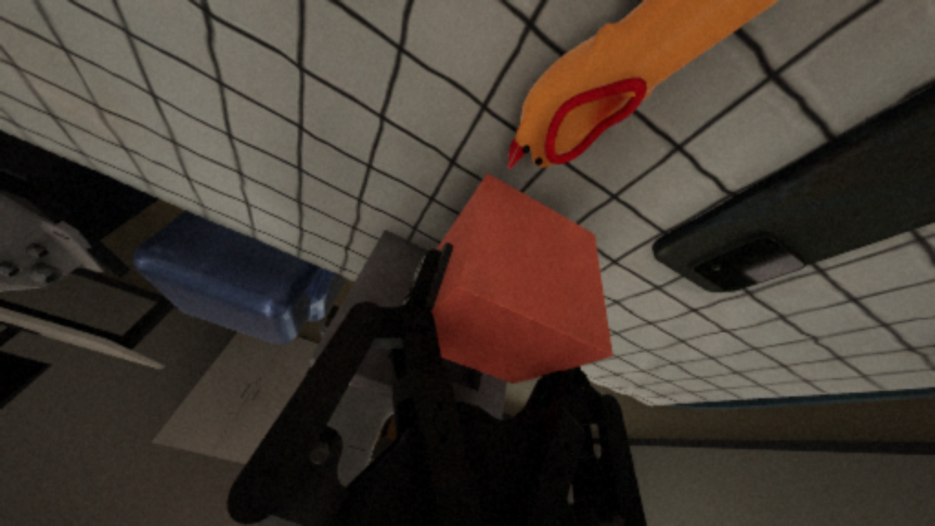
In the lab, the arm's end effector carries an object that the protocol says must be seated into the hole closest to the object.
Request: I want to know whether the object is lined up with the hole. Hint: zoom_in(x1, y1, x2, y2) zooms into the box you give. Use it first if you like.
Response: zoom_in(310, 160, 590, 440)
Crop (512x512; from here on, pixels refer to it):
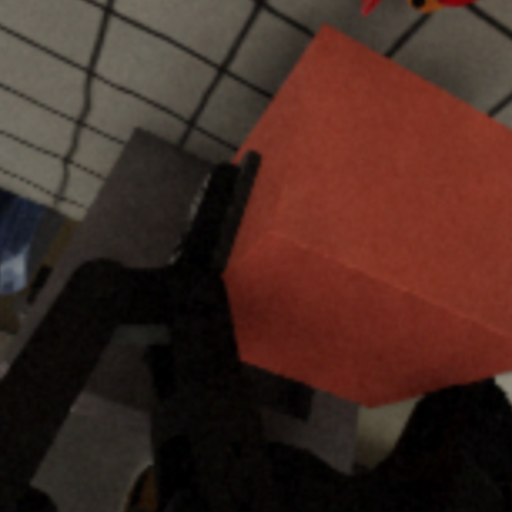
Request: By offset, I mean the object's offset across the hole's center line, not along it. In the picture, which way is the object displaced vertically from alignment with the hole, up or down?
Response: Down
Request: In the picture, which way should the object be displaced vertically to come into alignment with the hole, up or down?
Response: Up
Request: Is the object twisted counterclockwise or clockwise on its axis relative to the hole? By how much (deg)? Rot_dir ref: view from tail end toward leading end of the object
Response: 1° counterclockwise
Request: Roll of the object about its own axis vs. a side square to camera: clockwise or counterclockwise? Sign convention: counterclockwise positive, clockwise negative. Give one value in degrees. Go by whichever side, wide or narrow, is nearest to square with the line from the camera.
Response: +34
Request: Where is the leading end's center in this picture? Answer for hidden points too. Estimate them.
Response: [296, 274]
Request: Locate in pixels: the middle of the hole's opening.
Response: [252, 308]
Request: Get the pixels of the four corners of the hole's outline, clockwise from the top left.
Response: [202, 207], [335, 267], [308, 422], [140, 361]
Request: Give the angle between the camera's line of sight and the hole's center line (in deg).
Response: 28
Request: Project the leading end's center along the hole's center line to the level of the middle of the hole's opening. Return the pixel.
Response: [241, 317]
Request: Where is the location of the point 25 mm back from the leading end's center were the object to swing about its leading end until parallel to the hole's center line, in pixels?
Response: [332, 245]
